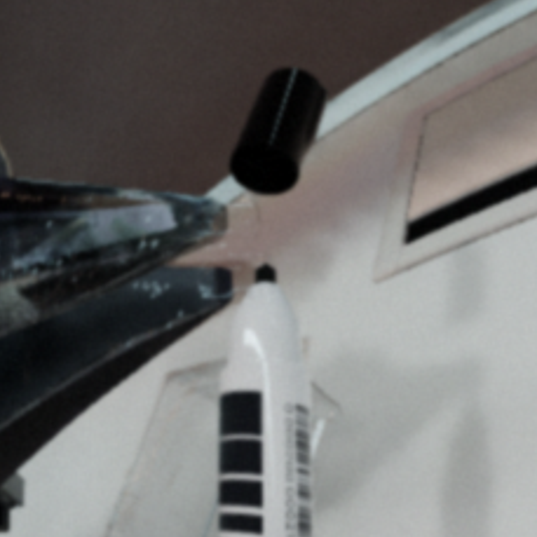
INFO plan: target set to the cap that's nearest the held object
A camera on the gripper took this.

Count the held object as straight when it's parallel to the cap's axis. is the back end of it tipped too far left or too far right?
right
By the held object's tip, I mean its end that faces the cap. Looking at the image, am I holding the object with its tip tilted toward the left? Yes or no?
Yes
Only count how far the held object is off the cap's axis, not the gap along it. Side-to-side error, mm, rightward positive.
6 mm
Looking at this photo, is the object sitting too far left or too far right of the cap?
It's sitting too far right.
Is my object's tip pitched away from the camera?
No.
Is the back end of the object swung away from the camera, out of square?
Yes
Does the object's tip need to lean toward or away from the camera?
It needs to lean away from the camera.
